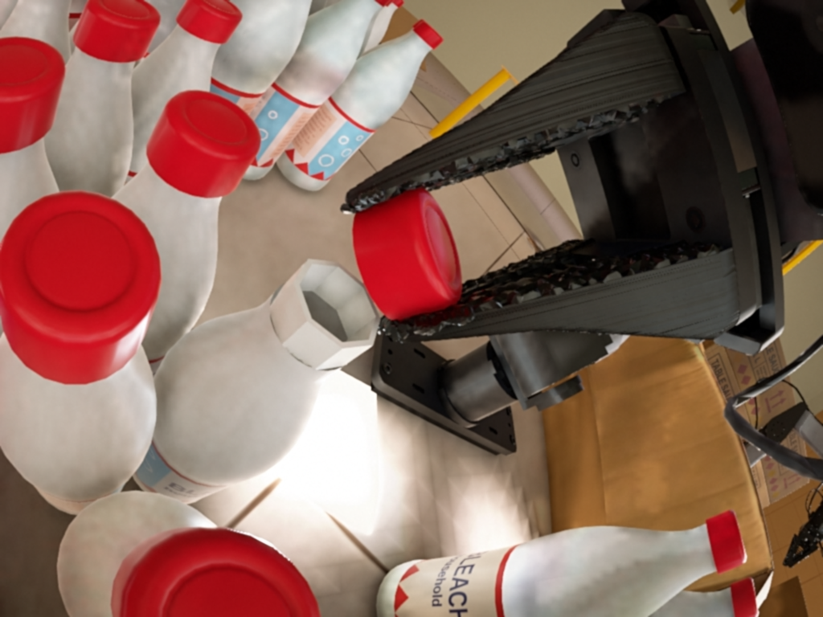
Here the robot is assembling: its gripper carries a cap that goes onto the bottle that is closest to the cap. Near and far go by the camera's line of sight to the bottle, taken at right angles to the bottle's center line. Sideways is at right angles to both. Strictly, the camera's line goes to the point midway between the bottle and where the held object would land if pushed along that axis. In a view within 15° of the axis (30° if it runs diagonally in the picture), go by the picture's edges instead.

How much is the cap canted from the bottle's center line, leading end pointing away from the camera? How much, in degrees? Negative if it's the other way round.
-5
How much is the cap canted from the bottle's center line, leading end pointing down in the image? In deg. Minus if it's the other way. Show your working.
Leading end at (385, 261)
10 mm back along its center line: (424, 249)
If it were straight, that would be at (415, 236)
The difference has a component of 15.4 px down in the image
At about 4.4 px/mm, that's 15.4 / 4.4 = 3.5 mm
Its rear end leans asin(3.5 / 10) = 20° that way, so its leading end points up in the image
Answer: -20
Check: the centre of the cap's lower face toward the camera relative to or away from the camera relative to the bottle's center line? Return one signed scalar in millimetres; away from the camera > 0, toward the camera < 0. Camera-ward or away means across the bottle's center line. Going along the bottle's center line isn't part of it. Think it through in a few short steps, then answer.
Leading end at (385, 261), bottle at (339, 301)
Gap along the axis ≈ 8.5 mm
Pushed straight on, it lands at (363, 280)
Its miss has a component of 31.1 px away from the camera
Scale that way ≈ 2.49 px/mm
Offset = 31.1 / 2.49 = 12.5 mm
Answer: 12.5
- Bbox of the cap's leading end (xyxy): [352, 203, 412, 321]
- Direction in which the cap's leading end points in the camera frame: [-0.90, 0.24, 0.36]
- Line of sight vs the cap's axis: 67°
